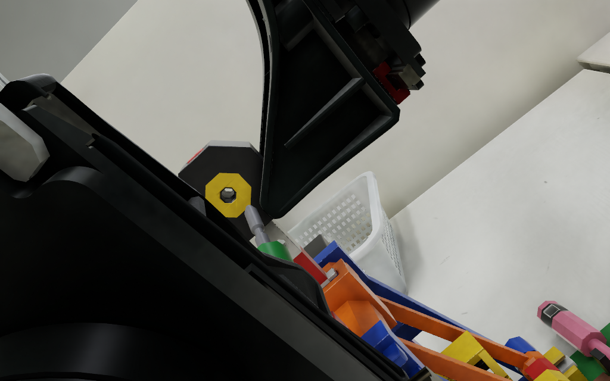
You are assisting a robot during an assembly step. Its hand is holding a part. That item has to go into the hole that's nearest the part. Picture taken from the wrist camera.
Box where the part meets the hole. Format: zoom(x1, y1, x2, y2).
zoom(180, 170, 280, 270)
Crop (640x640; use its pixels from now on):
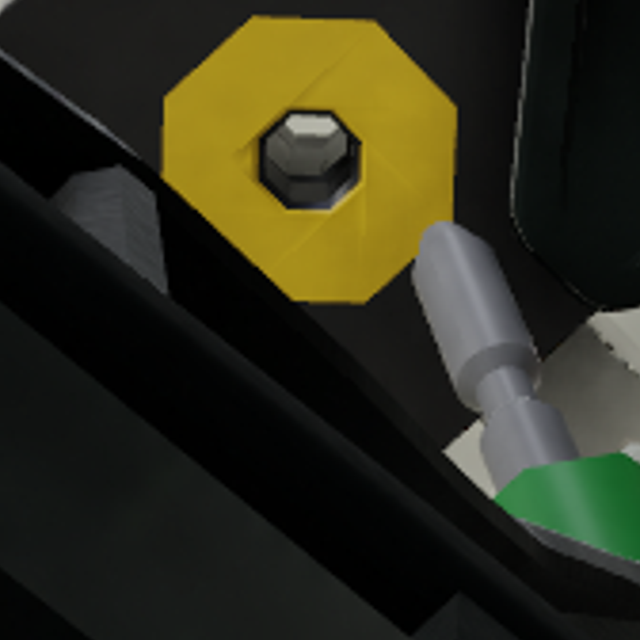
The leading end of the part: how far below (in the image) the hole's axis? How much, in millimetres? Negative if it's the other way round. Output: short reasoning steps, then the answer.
Leading end at (440, 236), hole at (309, 160)
Gap along the axis ≈ 20.1 mm
Pushed straight in, it lands at (431, 177)
Its miss has a component of 20.5 px down in the image
Scale that way ≈ 12.79 px/mm
Offset = 20.5 / 12.79 = 1.6 mm
Answer: 1.6
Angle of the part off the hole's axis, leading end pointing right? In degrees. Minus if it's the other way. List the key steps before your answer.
Leading end at (440, 236)
30 mm back along its center line: (554, 512)
If it were straight, that would be at (456, 344)
The difference has a component of 97.8 px right
At about 15.98 px/mm, that's 97.8 / 15.98 = 6.1 mm
Its back end leans asin(6.1 / 30) = 12° that way, so its leading end points left
Answer: -12
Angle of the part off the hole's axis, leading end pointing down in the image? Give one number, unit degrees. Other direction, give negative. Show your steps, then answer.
Leading end at (440, 236)
30 mm back along its center line: (554, 512)
If it were straight, that would be at (456, 344)
The difference has a component of 187.3 px down in the image
At about 15.34 px/mm, that's 187.3 / 15.34 = 12.2 mm
Its back end leans asin(12.2 / 30) = 24° that way, so its leading end points up in the image
Answer: -24
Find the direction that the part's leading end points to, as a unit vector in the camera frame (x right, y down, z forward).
[-0.33, -0.56, 0.76]
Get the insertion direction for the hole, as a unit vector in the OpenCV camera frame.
[-0.14, -0.19, 0.97]
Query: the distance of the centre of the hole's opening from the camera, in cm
25.0 cm
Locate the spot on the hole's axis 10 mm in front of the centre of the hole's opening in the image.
(308, 188)
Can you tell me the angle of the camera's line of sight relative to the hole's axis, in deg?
12°
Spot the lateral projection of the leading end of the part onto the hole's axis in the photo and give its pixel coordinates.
(307, 217)
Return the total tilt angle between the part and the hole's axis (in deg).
27°
